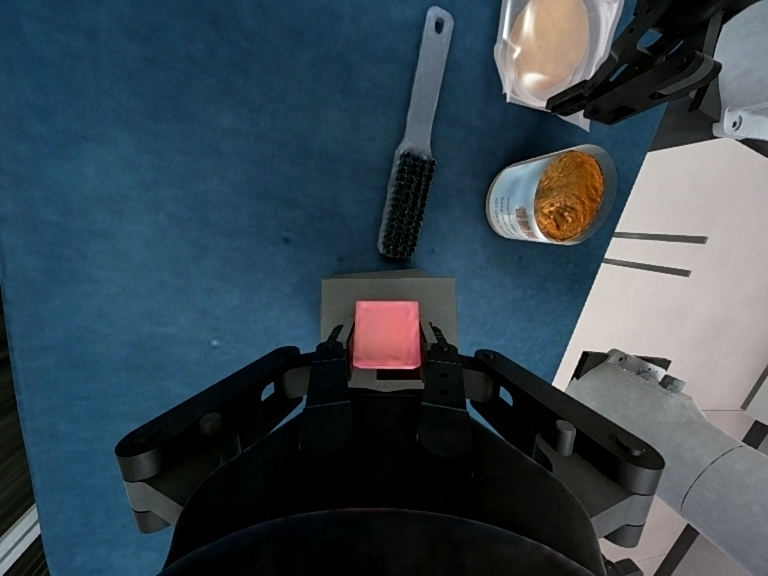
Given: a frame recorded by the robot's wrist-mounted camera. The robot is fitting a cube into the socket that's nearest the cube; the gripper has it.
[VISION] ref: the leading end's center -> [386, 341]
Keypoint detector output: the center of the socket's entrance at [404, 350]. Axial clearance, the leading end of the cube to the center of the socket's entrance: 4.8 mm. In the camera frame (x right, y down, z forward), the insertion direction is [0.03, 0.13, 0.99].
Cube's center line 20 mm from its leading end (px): [386, 336]
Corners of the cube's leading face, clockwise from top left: [361, 315], [412, 315], [413, 369], [359, 368]
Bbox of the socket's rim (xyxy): [375, 321, 434, 380]
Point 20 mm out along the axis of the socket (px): [406, 354]
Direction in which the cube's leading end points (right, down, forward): [0.01, 0.35, 0.94]
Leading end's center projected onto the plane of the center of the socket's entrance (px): [386, 340]
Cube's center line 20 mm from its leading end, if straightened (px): [386, 344]

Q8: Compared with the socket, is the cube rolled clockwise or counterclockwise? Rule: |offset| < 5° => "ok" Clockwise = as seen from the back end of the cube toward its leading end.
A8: ok

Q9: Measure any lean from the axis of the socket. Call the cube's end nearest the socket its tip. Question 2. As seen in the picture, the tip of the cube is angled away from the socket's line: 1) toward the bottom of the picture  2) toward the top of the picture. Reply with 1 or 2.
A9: 1

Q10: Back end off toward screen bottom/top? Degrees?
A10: Toward screen top, 13°

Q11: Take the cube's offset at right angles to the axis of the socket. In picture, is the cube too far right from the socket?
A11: No

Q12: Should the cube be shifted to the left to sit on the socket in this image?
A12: No

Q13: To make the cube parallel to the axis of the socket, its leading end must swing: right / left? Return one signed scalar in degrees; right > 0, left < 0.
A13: +1

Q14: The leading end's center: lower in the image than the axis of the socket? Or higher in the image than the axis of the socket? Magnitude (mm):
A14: Higher, 6.7 mm
